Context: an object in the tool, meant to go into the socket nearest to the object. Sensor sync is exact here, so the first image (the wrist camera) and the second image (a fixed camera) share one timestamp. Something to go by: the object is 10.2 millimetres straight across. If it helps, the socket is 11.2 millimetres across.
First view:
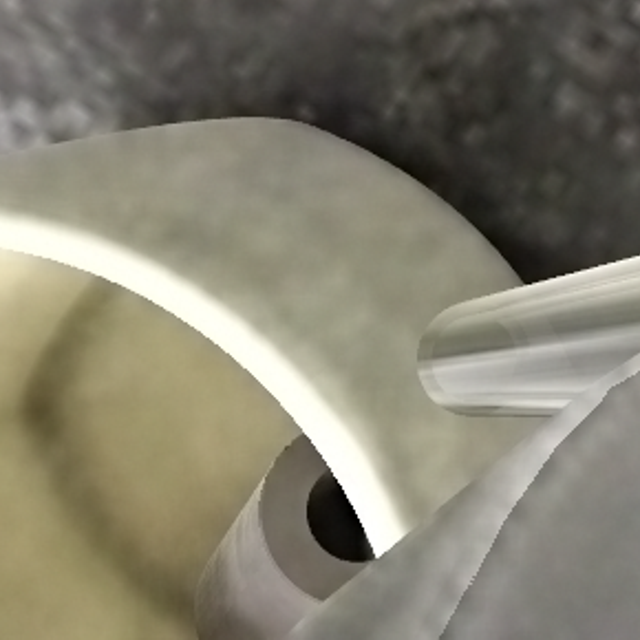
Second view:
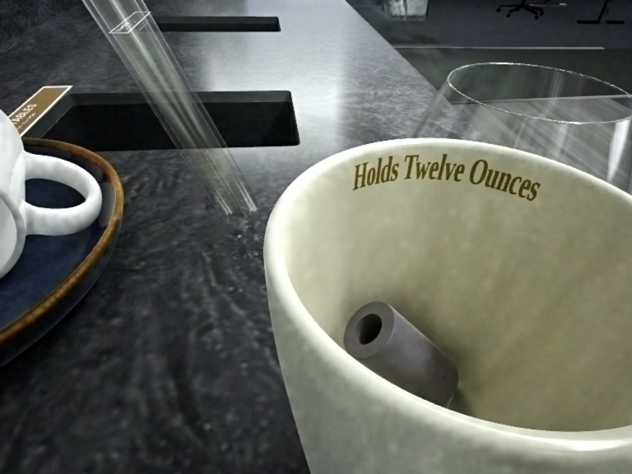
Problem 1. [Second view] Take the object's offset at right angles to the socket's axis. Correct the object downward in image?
Yes

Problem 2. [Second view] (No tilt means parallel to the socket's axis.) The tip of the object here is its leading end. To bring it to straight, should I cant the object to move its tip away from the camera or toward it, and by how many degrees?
Tip toward the camera, 4°

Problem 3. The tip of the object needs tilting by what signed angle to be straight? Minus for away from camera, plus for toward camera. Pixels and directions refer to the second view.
+4°

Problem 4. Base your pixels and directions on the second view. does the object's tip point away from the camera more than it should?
yes

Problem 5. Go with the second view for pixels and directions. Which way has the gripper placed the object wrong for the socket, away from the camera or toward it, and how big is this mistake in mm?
Toward the camera, 2 mm.

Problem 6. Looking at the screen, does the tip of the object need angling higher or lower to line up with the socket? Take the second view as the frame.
Higher

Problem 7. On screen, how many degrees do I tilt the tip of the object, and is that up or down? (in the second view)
18°, up

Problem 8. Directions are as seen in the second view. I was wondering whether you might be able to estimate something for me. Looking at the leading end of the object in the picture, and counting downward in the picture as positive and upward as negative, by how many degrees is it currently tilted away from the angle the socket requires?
+18°
